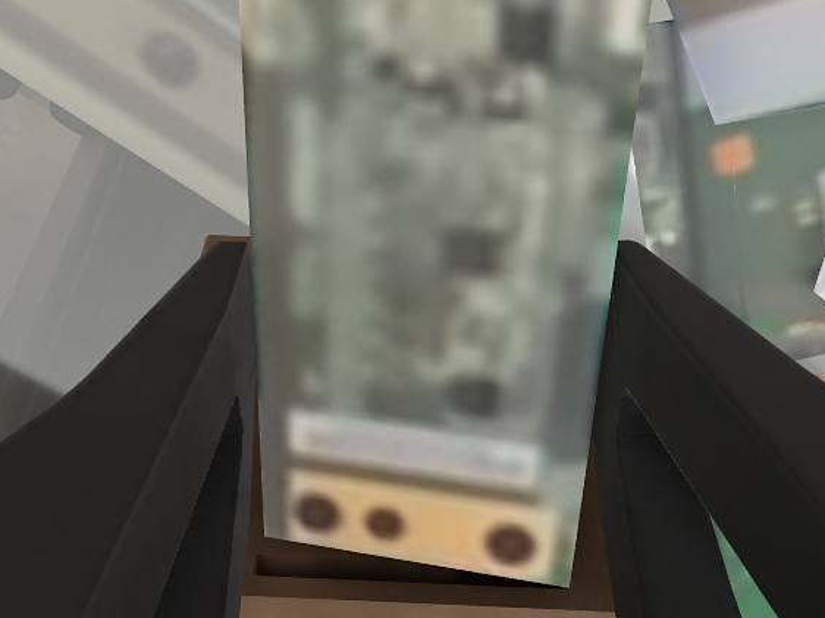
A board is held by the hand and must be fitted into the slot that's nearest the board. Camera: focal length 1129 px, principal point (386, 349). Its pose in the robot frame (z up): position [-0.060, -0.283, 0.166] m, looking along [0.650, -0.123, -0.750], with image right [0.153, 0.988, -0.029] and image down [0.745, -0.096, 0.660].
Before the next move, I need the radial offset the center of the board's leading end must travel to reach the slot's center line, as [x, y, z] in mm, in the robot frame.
[0.0, -0.2, 0.0]
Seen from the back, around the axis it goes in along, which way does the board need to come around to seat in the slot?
Counterclockwise
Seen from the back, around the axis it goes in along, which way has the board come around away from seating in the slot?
Clockwise
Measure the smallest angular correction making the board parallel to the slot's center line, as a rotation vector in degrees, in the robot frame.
[2, 10, -1]
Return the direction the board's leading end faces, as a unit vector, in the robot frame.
[0.97, -0.17, 0.17]
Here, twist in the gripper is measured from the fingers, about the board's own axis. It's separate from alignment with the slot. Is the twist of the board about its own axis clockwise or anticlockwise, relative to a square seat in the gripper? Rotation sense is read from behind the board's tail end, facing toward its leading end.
clockwise
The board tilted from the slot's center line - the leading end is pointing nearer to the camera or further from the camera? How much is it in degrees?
9.9° nearer
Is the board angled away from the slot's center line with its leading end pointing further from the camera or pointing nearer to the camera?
nearer
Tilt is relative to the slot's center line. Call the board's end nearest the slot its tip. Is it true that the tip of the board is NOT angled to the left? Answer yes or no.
yes
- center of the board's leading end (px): (414, 556)
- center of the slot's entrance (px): (411, 571)
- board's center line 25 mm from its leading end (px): (423, 364)
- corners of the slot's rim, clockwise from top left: (256, 554), (567, 568), (569, 589), (253, 575)
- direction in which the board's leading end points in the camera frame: [-0.02, 0.85, 0.52]
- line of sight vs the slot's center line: 37.6°
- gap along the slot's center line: 3 mm
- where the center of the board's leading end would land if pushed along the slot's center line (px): (413, 572)
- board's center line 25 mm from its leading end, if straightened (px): (428, 391)
